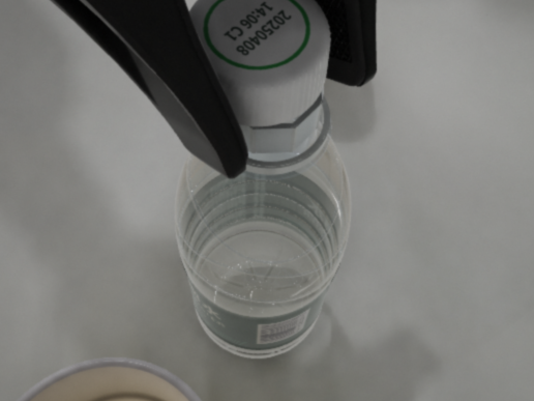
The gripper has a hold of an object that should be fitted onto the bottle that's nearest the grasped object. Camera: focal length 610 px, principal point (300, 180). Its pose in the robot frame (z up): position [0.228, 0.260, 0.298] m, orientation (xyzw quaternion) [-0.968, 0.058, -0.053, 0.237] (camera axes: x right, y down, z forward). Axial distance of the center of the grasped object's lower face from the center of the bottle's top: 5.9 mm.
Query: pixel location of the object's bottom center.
(257, 70)

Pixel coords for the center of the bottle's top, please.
(271, 84)

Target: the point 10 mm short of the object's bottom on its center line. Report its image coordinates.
(257, 40)

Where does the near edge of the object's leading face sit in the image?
(254, 128)

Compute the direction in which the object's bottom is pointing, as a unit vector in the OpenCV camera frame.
[-0.06, 0.47, 0.88]

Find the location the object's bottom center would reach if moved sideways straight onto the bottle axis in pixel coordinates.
(271, 69)

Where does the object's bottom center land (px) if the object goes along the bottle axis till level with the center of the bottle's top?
(257, 85)

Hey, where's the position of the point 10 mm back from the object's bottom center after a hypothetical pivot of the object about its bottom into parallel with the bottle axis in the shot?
(258, 40)

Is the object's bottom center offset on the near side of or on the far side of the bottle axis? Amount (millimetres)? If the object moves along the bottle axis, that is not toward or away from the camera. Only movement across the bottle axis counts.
near side, 0.6 mm

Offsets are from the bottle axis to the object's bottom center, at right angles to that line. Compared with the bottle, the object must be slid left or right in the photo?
Right

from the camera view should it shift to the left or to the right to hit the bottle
to the right

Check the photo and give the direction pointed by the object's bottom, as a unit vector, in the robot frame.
[0.02, 0.00, -1.00]
